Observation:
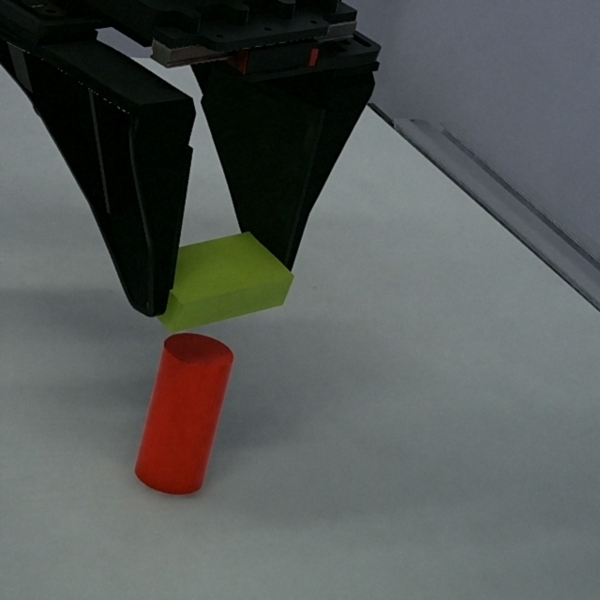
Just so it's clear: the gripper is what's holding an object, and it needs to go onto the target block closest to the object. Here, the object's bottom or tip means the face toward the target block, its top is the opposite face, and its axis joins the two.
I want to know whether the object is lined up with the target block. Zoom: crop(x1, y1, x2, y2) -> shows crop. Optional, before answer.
crop(120, 190, 380, 450)
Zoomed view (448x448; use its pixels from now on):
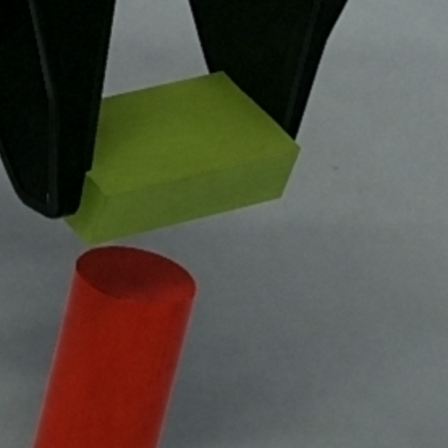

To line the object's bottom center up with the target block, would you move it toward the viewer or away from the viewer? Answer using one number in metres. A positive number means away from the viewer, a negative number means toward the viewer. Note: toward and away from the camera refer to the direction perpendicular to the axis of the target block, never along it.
-0.0014

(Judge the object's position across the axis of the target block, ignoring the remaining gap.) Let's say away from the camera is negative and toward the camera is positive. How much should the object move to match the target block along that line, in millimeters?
+1.4 mm

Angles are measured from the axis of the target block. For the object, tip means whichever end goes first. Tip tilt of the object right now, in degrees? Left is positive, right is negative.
+6°

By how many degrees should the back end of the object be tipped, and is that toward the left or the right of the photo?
6°, toward the left.

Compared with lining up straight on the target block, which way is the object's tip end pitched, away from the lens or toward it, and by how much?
Away from the lens, 11°

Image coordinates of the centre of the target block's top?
(136, 274)

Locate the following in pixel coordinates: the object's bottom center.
(148, 182)

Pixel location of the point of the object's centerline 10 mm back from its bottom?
(163, 142)

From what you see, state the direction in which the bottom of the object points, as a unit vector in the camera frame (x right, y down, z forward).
[-0.32, 0.77, 0.56]

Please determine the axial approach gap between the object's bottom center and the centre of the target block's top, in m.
0.0192

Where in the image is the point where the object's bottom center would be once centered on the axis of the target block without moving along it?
(157, 187)
